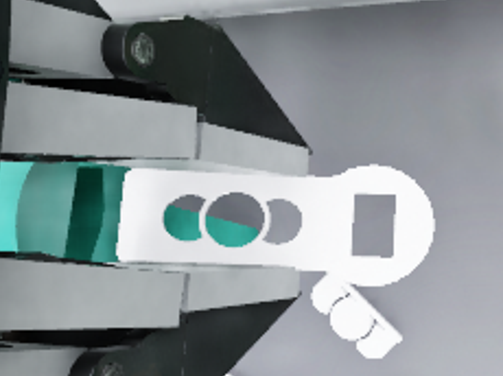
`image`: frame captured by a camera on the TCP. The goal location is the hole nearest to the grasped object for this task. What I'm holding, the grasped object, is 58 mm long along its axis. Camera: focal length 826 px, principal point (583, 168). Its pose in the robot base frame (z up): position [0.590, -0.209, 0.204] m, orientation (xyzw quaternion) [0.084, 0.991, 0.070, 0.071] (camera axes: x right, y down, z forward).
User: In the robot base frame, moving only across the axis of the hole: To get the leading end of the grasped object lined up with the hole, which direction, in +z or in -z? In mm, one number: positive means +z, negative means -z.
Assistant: 6
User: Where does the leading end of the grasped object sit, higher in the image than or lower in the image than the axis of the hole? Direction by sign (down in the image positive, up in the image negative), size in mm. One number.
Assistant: 0
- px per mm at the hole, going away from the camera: 3.9
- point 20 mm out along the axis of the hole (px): (188, 221)
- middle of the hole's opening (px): (87, 216)
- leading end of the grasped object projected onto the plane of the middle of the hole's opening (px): (110, 216)
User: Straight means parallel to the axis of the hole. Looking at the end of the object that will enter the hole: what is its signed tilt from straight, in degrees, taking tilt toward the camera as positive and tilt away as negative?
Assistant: 22.5°
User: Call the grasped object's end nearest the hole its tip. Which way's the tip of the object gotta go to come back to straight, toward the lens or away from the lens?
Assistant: Away
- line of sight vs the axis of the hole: 52.0°
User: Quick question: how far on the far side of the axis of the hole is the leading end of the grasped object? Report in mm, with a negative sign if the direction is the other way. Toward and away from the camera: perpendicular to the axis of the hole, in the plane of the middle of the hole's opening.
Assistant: 6
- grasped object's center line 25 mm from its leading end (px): (264, 222)
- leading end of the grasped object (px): (125, 216)
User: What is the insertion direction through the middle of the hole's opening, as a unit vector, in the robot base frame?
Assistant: [0.98, -0.19, 0.00]
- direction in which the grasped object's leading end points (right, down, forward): [-0.96, -0.06, -0.26]
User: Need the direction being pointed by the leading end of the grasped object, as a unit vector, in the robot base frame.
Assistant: [0.89, -0.26, 0.37]
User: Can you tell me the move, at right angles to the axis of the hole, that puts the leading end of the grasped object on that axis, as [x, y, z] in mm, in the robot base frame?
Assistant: [-0.2, -1.2, 6.1]
